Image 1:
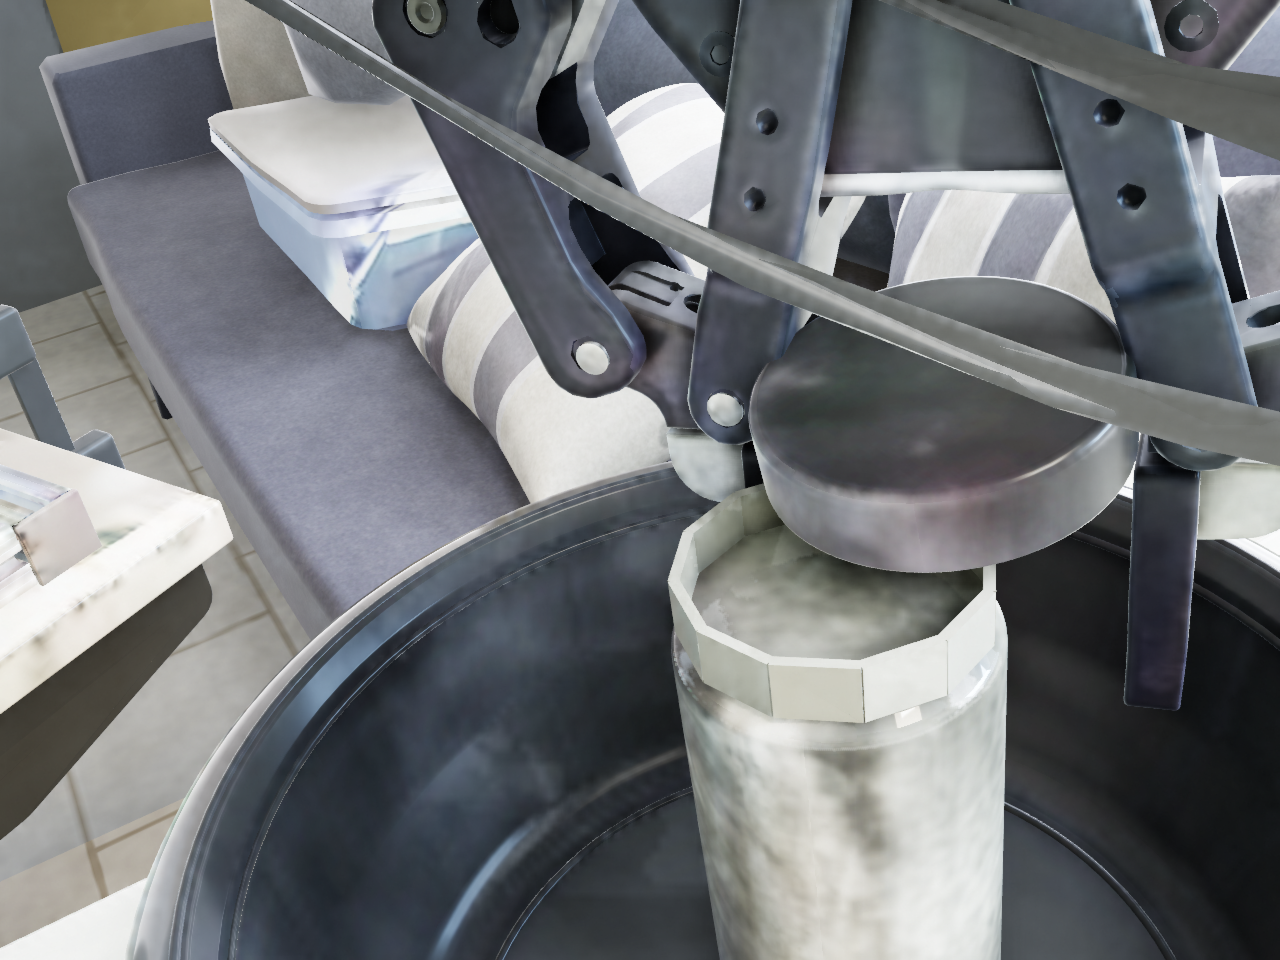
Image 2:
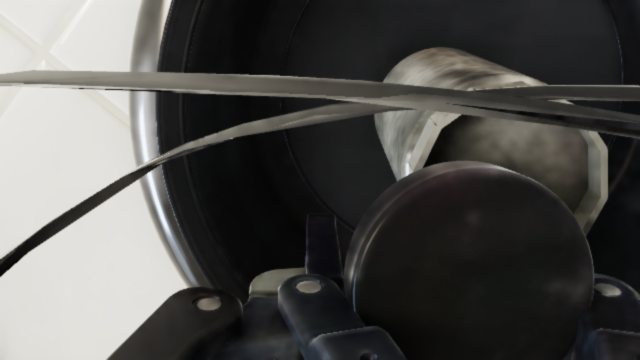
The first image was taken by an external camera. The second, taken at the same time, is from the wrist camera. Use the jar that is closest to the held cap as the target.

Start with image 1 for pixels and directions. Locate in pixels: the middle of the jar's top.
(831, 559)
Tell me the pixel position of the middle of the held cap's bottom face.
(944, 447)
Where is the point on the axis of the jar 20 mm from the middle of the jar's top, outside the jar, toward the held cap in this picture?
(821, 414)
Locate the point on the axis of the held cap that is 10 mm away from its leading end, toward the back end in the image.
(934, 381)
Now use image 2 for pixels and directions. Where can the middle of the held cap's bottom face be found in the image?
(457, 274)
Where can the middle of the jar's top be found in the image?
(511, 184)
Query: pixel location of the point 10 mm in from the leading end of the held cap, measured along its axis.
(474, 291)
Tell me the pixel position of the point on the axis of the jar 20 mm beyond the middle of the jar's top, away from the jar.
(543, 218)
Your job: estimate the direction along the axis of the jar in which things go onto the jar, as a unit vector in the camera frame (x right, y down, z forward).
[0.00, -0.27, 0.96]
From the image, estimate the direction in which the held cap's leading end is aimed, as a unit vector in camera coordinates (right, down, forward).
[-0.09, -0.16, 0.98]
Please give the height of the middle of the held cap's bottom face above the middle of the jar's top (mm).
6.3 mm
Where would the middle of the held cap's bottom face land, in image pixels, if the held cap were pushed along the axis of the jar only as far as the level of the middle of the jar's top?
(451, 261)
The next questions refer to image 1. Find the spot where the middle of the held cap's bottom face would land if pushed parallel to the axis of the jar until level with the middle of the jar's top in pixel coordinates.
(944, 490)
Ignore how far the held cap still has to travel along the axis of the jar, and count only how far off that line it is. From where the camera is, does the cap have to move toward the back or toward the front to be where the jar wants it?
front
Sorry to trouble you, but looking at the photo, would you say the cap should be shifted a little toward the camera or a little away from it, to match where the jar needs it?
toward
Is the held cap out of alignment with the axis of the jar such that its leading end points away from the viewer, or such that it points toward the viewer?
away
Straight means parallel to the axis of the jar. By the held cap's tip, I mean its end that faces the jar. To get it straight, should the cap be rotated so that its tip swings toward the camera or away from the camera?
Toward the camera
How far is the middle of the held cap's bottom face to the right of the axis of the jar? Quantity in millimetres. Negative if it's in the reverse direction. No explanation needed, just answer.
13.8
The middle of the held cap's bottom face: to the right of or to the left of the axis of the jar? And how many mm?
right, 13.8 mm
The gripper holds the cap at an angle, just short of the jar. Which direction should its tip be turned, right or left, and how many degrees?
Left, 7 degrees
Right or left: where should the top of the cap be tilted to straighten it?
right
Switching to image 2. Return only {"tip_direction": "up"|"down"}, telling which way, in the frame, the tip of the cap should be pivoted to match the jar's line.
{"tip_direction": "up"}
